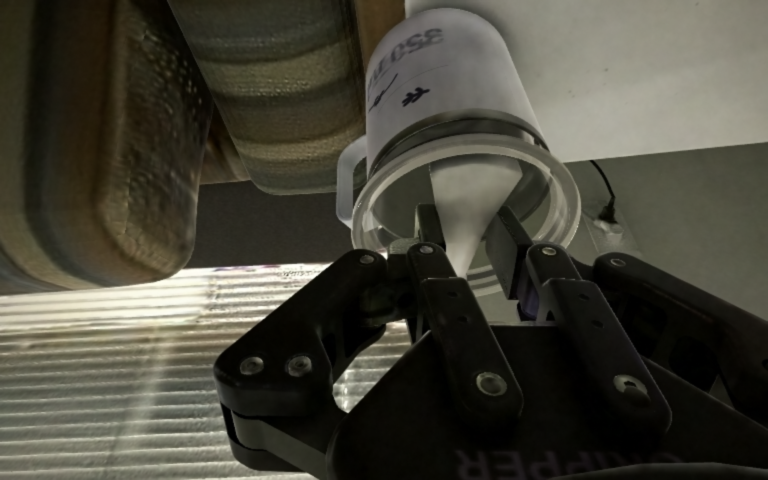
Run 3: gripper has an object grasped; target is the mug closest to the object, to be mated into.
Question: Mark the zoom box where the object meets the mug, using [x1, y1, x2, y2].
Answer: [270, 0, 650, 380]
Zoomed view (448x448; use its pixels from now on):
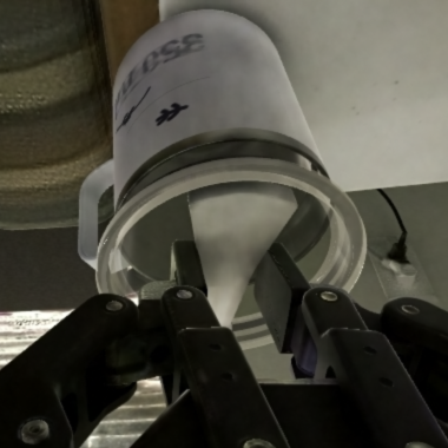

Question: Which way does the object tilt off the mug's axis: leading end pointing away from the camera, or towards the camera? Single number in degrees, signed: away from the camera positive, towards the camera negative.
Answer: 5

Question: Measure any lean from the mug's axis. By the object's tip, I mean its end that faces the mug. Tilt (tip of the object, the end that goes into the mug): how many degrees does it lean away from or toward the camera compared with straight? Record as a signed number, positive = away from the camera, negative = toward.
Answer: 5°

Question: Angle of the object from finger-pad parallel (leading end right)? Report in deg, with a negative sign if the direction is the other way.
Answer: 0

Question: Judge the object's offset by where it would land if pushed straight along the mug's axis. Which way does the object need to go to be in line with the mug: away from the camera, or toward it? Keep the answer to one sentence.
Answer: It needs to go away from the camera.

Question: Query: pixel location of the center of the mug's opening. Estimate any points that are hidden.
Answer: (222, 228)

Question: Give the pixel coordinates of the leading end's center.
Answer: (223, 256)

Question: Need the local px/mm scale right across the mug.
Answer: 2.5

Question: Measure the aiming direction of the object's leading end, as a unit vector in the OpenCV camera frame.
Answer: [0.00, -0.75, 0.67]

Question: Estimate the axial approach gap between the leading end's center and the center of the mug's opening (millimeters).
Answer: 25 mm

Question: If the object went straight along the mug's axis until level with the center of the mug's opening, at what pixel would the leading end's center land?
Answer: (214, 206)

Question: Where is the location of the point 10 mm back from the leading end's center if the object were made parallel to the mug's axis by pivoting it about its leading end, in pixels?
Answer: (227, 278)
